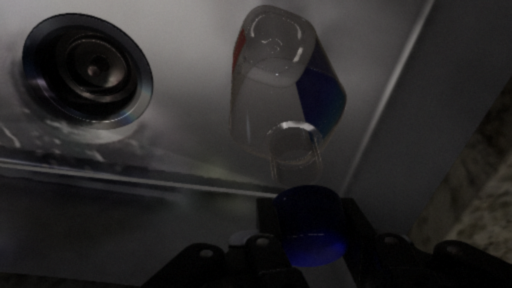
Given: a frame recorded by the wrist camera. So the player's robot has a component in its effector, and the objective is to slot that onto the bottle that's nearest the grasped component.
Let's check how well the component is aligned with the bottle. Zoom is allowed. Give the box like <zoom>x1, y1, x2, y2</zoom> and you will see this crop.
<zoom>230, 108, 410, 288</zoom>
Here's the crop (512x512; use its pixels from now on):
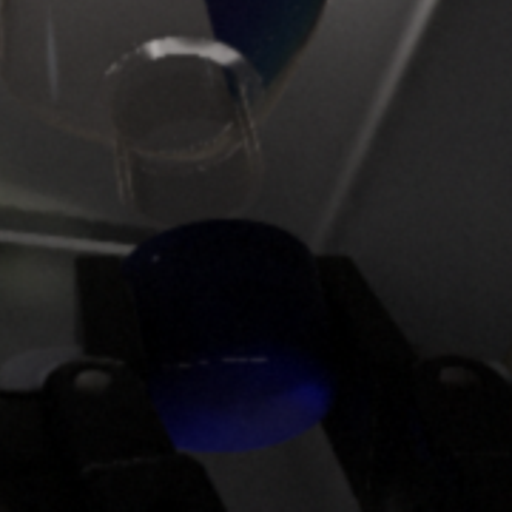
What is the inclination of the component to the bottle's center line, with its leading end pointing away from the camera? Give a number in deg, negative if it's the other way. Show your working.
If it were straight, the component would be seen about 45° from end-on
It's seen about 56° from end-on
Its tail end leans 56 - 45 = 11° further from the camera, so its leading end points nearer to the camera
Final answer: -11
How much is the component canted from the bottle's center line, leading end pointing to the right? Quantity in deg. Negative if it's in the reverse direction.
3
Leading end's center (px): (214, 279)
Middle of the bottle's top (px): (190, 178)
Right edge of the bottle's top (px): (264, 165)
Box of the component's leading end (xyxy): [114, 217, 316, 334]
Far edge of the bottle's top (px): (200, 233)
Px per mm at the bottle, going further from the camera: 4.5
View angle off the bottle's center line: 40°
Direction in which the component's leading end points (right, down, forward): [-0.02, -0.72, 0.70]
